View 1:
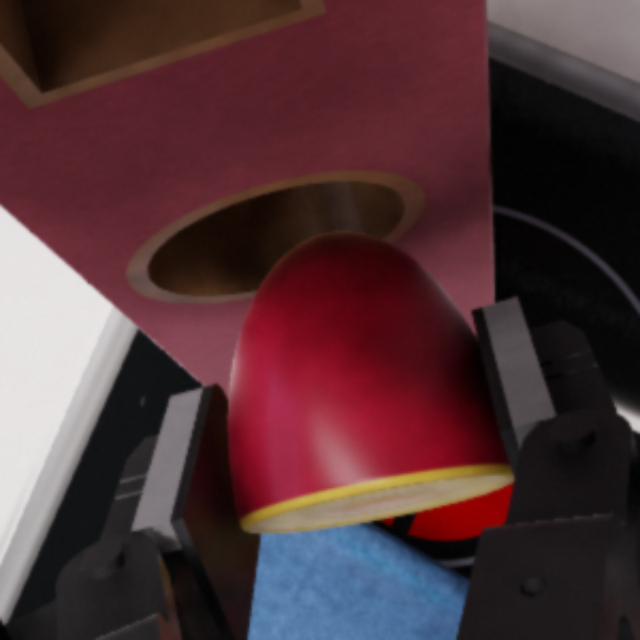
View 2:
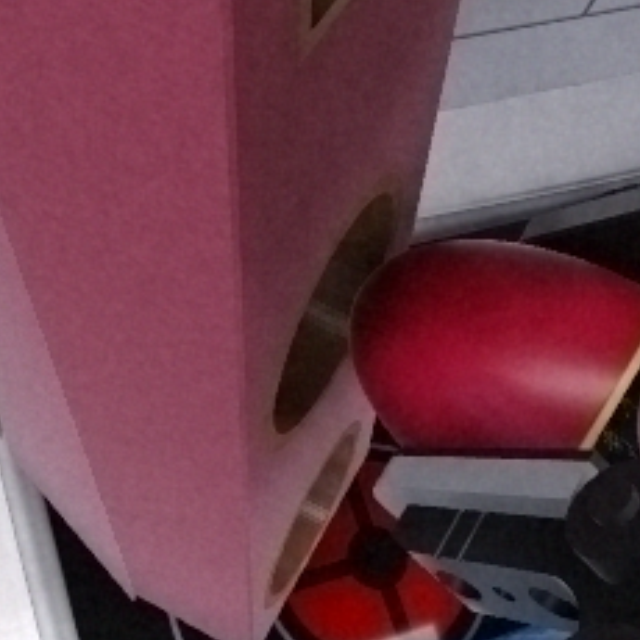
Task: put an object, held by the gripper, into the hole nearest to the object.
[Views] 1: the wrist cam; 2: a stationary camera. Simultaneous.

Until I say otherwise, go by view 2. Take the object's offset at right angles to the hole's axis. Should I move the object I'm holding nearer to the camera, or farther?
I should move it nearer.
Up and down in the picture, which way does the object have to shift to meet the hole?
Down
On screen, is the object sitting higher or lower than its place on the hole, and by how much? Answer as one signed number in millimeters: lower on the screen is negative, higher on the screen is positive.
+4.8 mm
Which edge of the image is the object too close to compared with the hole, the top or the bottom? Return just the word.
top
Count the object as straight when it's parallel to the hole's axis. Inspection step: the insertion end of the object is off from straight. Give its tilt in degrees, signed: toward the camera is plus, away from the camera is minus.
-2°
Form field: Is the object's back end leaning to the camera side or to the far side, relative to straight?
The back end leans 2° to the camera side.
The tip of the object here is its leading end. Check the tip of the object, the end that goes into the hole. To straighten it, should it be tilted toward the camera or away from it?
Toward the camera
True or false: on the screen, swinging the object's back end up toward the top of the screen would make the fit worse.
False
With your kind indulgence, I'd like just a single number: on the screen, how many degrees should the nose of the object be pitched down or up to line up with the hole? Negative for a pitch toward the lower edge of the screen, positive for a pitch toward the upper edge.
-5°
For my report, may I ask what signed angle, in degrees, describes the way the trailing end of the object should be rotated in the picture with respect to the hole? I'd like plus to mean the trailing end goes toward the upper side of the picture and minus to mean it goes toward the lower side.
+5°
